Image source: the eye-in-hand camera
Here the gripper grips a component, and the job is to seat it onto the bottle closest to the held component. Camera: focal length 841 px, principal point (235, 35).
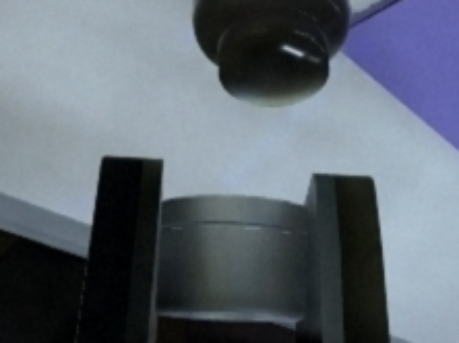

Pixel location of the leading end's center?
(234, 210)
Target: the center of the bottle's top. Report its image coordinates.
(273, 73)
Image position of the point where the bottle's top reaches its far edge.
(273, 107)
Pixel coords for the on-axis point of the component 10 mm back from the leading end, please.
(231, 288)
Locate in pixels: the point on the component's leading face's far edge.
(238, 223)
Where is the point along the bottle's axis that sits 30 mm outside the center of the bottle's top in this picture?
(283, 266)
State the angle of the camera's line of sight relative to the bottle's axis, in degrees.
50
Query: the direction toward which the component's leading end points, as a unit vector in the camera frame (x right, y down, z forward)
[0.04, -0.93, 0.37]
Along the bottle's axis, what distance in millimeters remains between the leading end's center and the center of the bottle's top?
19.4 mm
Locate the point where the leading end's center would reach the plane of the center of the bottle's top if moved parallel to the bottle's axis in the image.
(234, 94)
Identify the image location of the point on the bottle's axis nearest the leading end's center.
(279, 189)
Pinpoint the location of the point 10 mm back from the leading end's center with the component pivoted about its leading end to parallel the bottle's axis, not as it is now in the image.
(235, 280)
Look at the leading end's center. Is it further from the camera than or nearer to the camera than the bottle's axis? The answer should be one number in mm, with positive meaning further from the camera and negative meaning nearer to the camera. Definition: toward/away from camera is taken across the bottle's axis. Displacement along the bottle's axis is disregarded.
4.8
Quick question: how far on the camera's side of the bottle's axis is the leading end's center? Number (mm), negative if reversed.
-4.8
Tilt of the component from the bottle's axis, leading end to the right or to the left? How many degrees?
3° right
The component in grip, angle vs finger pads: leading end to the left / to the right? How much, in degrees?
0°
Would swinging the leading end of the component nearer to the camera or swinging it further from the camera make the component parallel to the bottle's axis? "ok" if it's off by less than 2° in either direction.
Further
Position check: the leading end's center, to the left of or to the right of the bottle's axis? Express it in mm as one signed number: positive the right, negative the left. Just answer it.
-5.9
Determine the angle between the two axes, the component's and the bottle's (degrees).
21
